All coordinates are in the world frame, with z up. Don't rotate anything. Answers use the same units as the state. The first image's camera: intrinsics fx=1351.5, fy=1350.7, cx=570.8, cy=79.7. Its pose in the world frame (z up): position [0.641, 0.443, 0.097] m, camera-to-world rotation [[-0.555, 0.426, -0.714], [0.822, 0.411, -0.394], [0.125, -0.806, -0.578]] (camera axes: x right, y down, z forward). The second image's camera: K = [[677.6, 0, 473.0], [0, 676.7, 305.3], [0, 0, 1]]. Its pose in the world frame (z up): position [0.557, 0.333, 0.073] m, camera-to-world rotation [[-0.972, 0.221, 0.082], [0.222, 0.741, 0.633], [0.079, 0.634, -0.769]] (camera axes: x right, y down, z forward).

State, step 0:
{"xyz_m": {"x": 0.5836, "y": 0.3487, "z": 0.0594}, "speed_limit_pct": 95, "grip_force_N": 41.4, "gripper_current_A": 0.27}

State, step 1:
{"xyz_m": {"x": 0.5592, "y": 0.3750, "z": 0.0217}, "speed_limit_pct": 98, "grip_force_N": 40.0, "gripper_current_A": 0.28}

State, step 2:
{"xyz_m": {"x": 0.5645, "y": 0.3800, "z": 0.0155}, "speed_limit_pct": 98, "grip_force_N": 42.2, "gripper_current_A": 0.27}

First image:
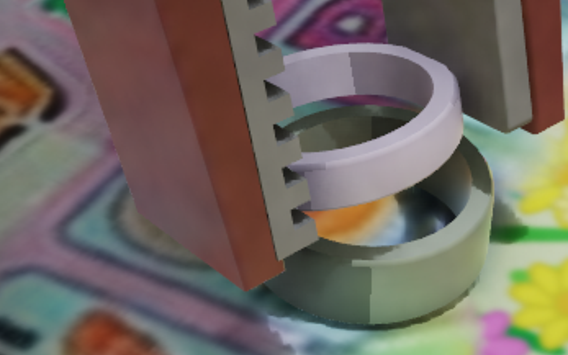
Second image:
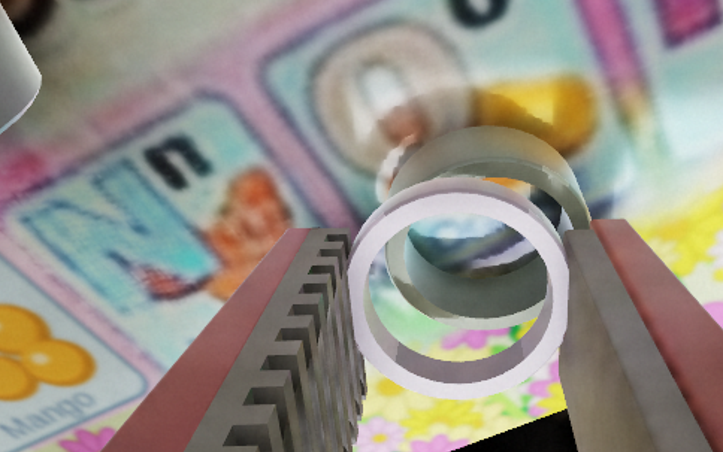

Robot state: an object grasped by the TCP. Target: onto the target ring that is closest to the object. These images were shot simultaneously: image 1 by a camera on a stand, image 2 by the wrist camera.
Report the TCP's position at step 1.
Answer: {"x": 0.5592, "y": 0.3750, "z": 0.0217}
